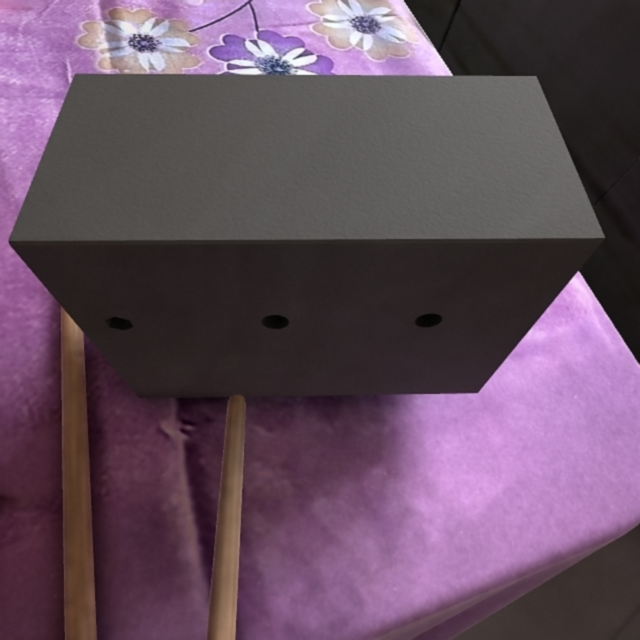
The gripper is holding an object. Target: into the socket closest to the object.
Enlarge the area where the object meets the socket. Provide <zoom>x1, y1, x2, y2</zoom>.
<zoom>120, 220, 410, 510</zoom>
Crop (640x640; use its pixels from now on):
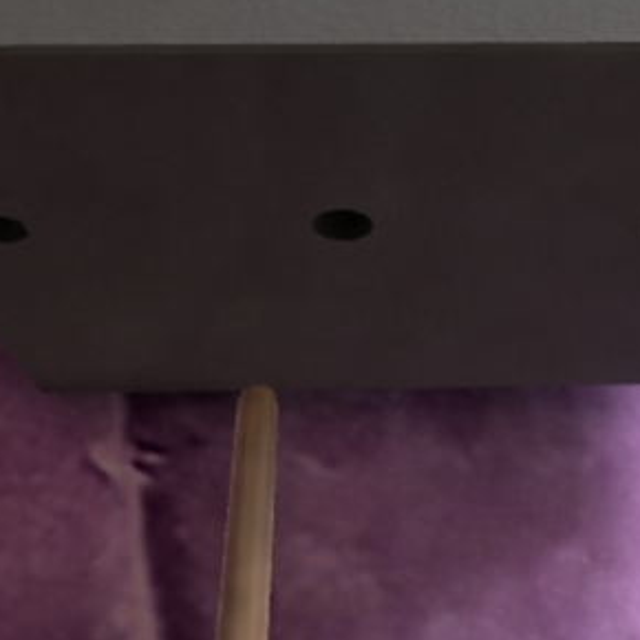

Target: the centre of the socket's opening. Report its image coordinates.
x=342, y=225

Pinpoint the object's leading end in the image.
x=259, y=388

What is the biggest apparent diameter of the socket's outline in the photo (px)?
62 px

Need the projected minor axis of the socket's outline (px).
31 px

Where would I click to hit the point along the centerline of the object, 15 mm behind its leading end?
x=249, y=532

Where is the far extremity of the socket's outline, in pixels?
x=341, y=240

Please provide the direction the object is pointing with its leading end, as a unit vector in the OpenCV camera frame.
[-0.02, -0.86, 0.50]

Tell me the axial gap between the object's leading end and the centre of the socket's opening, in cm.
2.1 cm

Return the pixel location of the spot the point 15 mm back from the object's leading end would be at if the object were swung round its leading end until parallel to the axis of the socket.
x=249, y=531

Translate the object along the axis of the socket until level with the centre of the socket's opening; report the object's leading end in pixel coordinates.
x=271, y=215

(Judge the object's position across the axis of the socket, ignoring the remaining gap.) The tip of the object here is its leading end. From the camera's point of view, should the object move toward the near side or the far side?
Toward the far side.

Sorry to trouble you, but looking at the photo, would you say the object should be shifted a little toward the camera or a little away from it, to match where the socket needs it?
away

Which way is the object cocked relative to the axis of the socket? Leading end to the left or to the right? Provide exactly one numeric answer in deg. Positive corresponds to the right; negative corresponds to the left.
0.0
